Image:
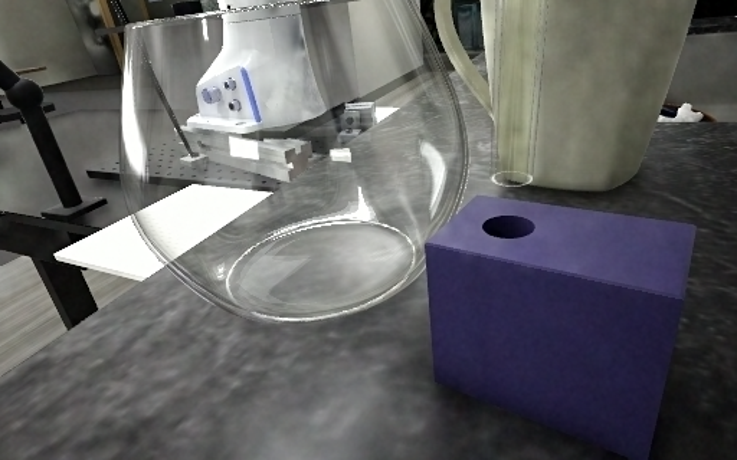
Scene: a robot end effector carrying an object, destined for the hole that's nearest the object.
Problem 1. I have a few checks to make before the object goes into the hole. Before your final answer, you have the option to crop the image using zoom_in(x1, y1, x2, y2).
zoom_in(360, 0, 640, 280)
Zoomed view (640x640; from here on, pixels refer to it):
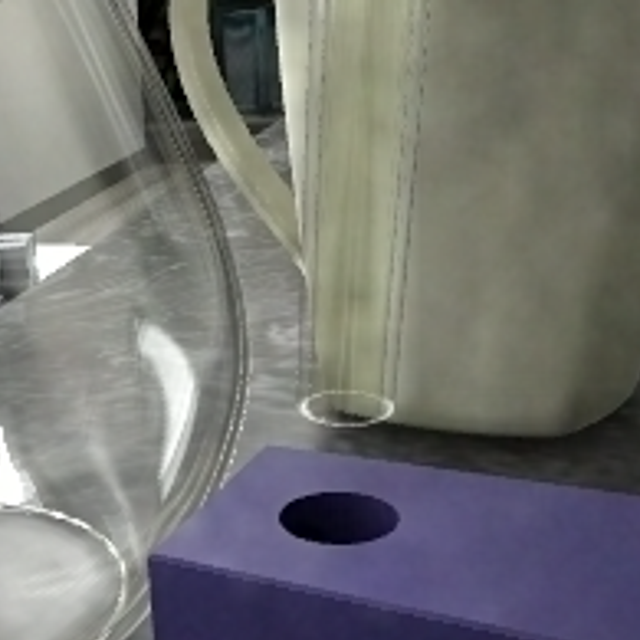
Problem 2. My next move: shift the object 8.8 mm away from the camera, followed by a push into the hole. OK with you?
Not yet. That move goes the wrong way. Swing the object's top 2° left and 3° away from the camera, pivoting on its bottom. Move the object 8.8 mm toward the camera. Then guide it straight in.
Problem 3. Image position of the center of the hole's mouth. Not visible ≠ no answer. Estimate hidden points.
[338, 517]
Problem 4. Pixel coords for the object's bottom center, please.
[344, 408]
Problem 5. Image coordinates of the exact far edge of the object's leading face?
[344, 389]
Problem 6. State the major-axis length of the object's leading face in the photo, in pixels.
99
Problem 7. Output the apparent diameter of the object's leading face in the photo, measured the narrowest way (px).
39
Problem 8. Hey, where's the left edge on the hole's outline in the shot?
[278, 516]
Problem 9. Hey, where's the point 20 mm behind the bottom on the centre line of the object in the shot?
[355, 221]
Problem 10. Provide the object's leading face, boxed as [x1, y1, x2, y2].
[295, 389, 394, 428]
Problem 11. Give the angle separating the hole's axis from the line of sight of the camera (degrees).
63
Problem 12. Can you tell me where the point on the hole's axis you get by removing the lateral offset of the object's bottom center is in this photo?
[339, 440]
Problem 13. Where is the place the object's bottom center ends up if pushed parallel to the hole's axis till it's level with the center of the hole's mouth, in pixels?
[342, 481]
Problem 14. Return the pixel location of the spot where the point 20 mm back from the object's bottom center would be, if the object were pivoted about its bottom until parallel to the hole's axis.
[348, 219]
